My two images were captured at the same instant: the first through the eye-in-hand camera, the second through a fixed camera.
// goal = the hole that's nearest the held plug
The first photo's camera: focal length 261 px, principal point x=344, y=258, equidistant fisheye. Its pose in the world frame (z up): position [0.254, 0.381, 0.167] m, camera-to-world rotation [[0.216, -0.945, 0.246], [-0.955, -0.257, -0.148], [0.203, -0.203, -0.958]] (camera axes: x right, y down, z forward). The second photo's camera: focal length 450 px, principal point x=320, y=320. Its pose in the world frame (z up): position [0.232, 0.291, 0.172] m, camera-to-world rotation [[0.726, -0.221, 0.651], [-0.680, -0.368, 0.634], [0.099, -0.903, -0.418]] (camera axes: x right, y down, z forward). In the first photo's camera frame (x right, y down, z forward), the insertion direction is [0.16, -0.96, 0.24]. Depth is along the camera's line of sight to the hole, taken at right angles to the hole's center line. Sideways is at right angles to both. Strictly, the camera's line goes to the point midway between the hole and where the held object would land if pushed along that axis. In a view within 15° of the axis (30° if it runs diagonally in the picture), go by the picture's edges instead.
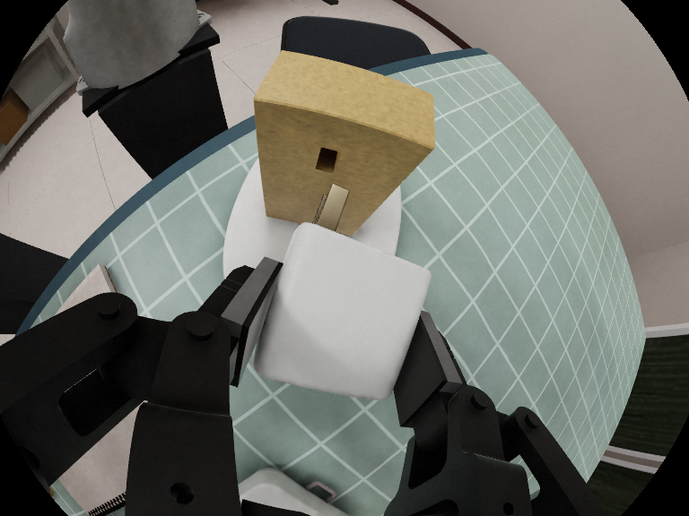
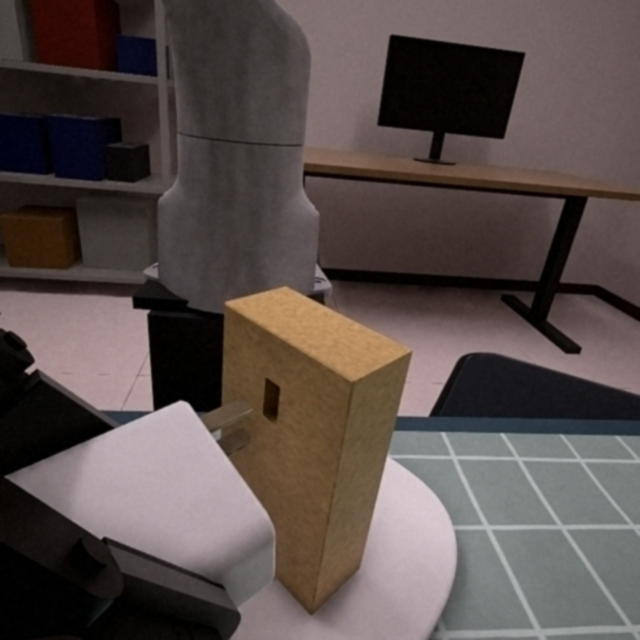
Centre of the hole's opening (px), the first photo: x=327, y=161
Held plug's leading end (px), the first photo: x=335, y=192
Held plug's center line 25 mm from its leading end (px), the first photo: x=310, y=262
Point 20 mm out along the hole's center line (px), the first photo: x=315, y=209
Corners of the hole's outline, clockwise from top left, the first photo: x=321, y=147, x=341, y=152, x=332, y=173, x=315, y=169
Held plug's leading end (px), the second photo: x=248, y=420
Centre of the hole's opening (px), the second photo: x=271, y=401
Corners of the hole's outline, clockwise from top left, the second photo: x=265, y=376, x=280, y=387, x=276, y=425, x=262, y=414
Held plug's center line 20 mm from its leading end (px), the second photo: x=183, y=452
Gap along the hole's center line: 13 mm
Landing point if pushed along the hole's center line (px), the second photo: x=282, y=403
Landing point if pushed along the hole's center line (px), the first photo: x=342, y=161

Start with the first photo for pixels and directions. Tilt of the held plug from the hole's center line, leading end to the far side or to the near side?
Near side

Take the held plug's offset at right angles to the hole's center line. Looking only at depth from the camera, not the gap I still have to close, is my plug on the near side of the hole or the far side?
It's on the near side.

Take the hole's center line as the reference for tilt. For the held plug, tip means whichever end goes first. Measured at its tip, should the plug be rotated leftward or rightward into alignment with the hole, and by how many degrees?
Leftward, 8°

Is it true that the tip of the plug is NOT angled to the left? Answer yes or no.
yes

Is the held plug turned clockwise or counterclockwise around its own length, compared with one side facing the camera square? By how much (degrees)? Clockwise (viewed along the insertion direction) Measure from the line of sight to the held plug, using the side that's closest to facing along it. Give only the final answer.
8 degrees clockwise

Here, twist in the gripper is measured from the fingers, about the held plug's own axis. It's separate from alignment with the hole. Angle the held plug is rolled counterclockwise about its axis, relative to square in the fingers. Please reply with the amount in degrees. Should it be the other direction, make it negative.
-7

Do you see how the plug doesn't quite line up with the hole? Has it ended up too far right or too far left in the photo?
It's ended up too far right.

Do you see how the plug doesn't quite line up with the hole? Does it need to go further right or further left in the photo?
It needs to go further left.

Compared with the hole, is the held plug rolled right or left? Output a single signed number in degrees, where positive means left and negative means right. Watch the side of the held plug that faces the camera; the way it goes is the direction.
-5

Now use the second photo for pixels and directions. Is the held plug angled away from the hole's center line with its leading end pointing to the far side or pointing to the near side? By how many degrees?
11 degrees to the near side
